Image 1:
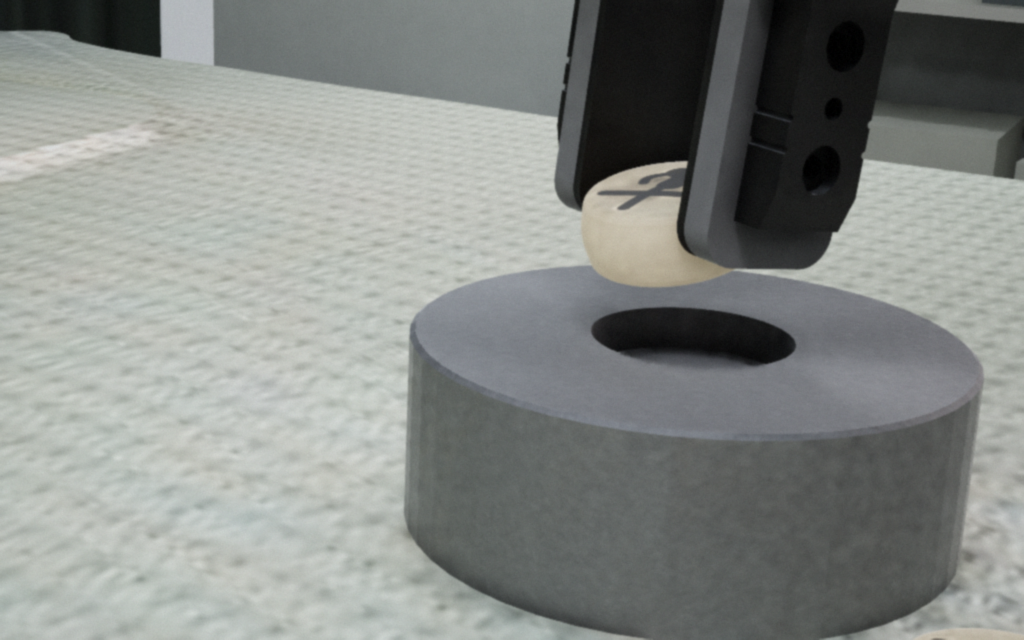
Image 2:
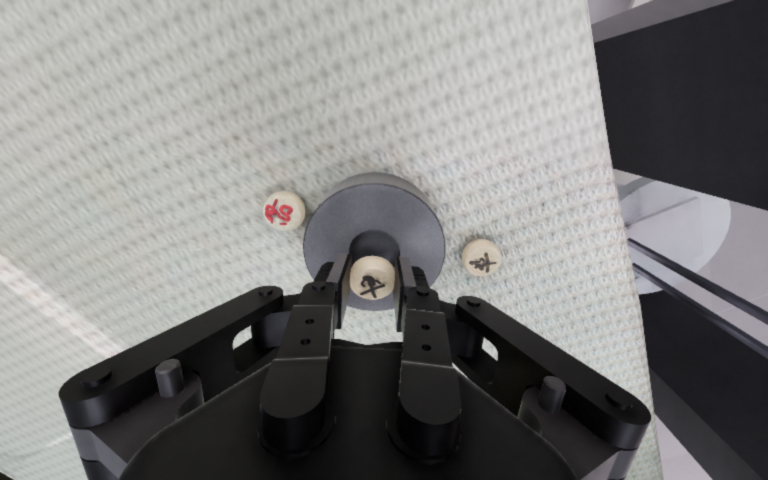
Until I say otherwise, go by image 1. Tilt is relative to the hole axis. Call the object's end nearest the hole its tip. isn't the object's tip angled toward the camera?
no
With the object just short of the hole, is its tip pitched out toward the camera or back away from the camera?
Back away from the camera
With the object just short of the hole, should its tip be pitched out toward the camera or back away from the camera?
Out toward the camera
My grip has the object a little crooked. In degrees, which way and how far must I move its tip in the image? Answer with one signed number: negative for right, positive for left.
10°
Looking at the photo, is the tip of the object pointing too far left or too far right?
It's pointing too far right.
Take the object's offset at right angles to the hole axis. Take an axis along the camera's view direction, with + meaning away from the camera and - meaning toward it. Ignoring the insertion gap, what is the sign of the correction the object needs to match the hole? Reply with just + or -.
+
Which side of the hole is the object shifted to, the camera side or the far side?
The camera side, 2.8 mm.
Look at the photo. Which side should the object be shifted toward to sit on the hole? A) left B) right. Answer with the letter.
B
